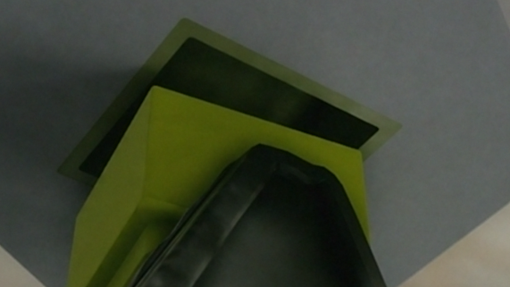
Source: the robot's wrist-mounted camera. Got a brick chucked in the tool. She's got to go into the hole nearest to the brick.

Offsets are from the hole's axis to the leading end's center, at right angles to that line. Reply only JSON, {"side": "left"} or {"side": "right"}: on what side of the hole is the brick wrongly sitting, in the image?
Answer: {"side": "left"}
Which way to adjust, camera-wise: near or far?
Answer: Near.
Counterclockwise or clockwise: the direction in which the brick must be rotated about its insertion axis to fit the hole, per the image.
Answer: clockwise
